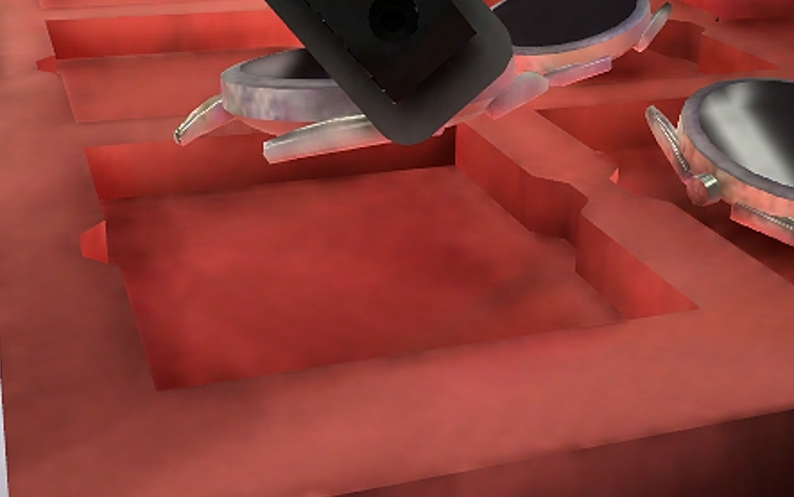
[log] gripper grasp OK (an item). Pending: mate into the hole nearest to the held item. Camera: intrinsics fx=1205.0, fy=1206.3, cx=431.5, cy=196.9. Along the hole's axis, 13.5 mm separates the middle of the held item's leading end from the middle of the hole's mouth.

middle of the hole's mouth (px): [347, 216]
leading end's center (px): [372, 122]
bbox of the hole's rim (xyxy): [57, 114, 730, 398]
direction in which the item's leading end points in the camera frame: [0.07, 0.96, 0.25]
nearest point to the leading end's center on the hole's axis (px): [347, 134]
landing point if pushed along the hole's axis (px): [372, 201]
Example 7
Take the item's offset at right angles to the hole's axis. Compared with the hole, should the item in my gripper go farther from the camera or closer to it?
It should go closer to the camera.
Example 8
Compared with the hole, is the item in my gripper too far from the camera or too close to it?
It's too far from the camera.
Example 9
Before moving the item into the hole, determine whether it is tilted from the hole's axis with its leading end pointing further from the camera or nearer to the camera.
nearer
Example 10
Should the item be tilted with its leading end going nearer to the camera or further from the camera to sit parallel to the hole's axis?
further
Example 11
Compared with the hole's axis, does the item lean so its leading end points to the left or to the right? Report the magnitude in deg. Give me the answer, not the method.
5.3° right
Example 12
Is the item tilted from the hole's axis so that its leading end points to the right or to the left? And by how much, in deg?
5.3° right
